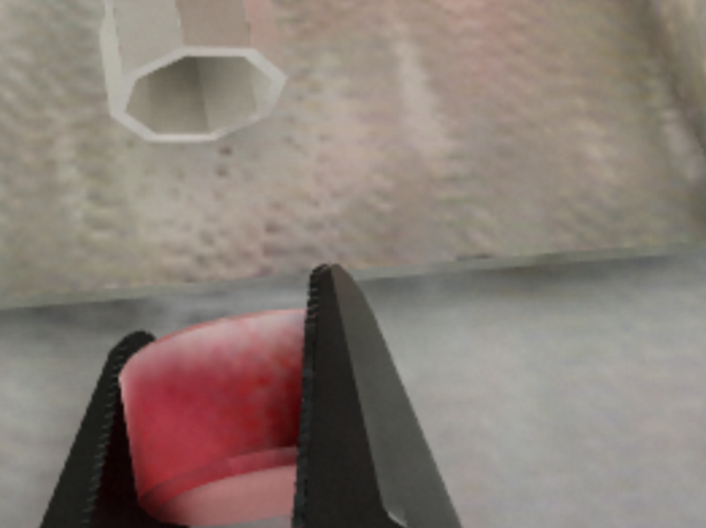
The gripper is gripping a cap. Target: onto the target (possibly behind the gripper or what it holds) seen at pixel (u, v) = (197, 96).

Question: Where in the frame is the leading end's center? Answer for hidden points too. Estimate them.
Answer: (240, 352)
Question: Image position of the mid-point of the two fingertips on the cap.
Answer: (238, 303)
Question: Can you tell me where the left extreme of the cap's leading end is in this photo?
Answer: (119, 375)
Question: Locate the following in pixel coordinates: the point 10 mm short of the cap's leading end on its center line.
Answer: (261, 460)
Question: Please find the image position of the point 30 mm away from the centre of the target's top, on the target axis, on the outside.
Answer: (248, 385)
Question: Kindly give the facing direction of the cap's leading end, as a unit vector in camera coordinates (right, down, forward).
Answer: [-0.16, -0.85, 0.51]
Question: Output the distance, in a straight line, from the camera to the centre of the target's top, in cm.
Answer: 14.5 cm
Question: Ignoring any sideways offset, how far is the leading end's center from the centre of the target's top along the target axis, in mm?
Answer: 24.2 mm
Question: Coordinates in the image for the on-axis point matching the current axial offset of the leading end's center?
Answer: (237, 322)
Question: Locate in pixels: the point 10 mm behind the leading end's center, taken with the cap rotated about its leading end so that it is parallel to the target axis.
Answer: (259, 457)
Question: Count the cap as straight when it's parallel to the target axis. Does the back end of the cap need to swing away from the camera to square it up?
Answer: No
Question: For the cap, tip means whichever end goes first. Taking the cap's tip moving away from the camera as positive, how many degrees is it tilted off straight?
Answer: -6°
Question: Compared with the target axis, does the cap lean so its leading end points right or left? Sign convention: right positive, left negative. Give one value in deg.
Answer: -1
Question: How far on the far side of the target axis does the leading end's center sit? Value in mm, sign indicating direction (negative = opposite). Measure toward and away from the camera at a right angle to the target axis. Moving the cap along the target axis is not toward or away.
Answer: 6.6
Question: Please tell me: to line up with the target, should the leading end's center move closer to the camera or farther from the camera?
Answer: closer
